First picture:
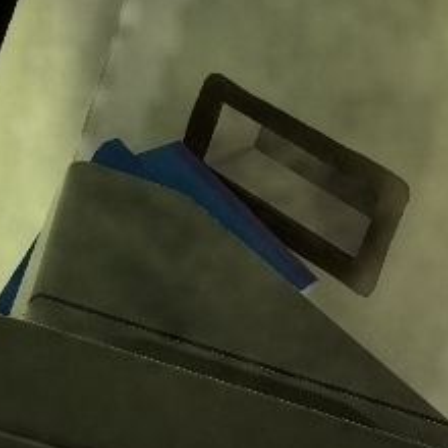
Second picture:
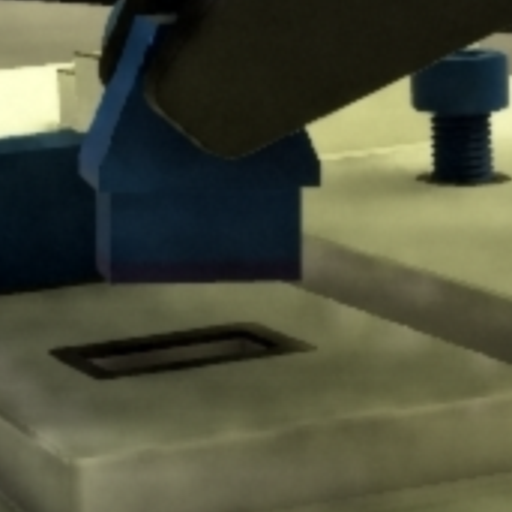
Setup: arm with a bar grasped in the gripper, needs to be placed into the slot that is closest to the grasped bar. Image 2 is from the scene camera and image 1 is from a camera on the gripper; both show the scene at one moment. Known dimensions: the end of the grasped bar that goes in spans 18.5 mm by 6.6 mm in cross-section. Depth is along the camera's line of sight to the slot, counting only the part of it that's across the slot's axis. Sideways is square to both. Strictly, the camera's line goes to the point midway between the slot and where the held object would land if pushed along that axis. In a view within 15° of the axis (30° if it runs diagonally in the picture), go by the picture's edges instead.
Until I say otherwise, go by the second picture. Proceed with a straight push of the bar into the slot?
No. Tilt the bar's rear end 3 degrees left, pivoting on its leading end. Twist it 15 degrees counterclockwise, as seen from its rear end. Shift the bar 2.2 mm left and 3.0 mm to the far side. Then push it straight in.
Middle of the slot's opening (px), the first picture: (285, 179)
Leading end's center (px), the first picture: (229, 232)
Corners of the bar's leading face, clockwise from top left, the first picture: (179, 139), (319, 279), (281, 328), (146, 188)
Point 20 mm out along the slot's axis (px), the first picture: (165, 219)
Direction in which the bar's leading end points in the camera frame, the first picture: [0.58, -0.08, 0.81]
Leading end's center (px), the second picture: (196, 274)
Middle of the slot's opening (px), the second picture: (178, 349)
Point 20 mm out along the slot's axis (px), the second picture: (167, 157)
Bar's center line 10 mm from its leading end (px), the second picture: (196, 176)
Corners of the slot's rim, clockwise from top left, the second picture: (75, 352), (243, 329), (283, 346), (109, 371)
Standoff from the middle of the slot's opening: 8.5 mm
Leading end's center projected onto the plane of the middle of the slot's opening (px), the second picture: (201, 358)
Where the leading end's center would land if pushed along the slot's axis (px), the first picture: (276, 214)
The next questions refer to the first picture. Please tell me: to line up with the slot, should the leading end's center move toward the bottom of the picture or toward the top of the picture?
Up
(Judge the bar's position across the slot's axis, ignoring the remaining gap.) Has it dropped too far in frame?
Yes
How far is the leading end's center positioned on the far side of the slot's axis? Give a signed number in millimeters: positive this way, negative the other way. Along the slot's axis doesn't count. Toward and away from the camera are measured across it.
+2.3
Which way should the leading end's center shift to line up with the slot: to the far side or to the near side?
Near side
